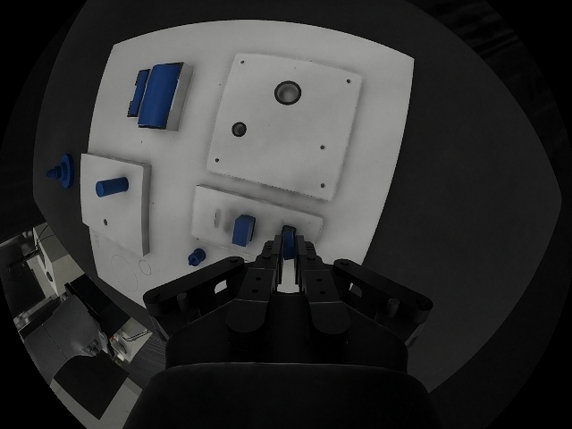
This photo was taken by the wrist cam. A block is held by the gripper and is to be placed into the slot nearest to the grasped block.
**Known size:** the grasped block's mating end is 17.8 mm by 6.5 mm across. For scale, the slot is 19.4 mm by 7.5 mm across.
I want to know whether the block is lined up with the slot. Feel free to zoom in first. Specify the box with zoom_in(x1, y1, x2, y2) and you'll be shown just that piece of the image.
zoom_in(250, 190, 350, 290)
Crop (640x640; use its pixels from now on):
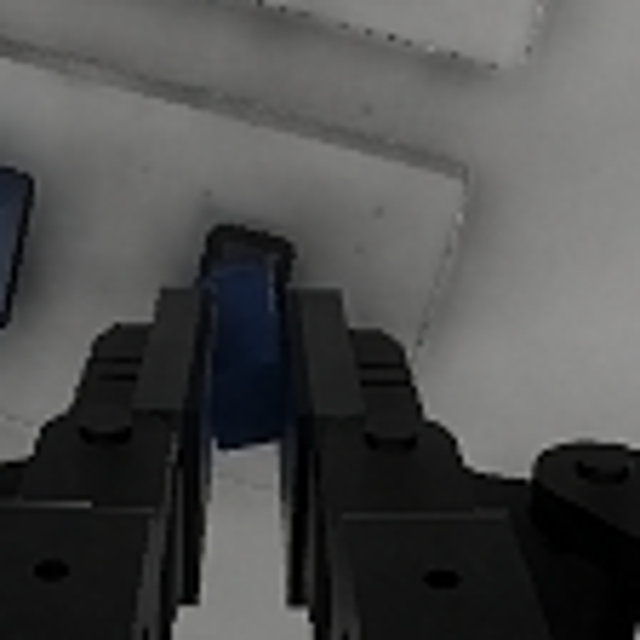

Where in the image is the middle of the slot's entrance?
(233,313)

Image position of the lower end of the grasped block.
(250,320)

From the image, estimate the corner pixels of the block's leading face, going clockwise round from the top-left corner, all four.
(210,262), (259,252), (288,376), (241,386)

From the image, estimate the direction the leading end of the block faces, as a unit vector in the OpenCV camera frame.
[0.02, -0.25, 0.97]

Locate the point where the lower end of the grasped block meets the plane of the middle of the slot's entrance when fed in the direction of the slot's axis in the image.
(251,312)

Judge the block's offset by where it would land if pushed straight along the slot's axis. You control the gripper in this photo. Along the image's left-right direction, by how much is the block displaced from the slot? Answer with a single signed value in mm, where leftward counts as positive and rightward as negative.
-2.3 mm

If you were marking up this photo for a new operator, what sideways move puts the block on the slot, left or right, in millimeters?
Left, 2.3 mm

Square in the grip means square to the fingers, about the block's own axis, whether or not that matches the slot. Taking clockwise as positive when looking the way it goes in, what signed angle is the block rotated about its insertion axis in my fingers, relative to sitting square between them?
-14.3°

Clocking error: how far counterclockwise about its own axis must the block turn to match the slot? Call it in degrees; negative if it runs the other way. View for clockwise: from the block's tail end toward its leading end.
-27.0

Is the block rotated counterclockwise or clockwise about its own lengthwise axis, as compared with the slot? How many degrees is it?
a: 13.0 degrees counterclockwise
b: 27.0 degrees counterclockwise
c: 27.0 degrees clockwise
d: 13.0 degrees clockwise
b

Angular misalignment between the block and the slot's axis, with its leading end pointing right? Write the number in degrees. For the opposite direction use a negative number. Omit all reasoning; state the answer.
-4.4

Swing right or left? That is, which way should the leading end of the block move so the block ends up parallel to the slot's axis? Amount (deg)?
4.4 degrees right
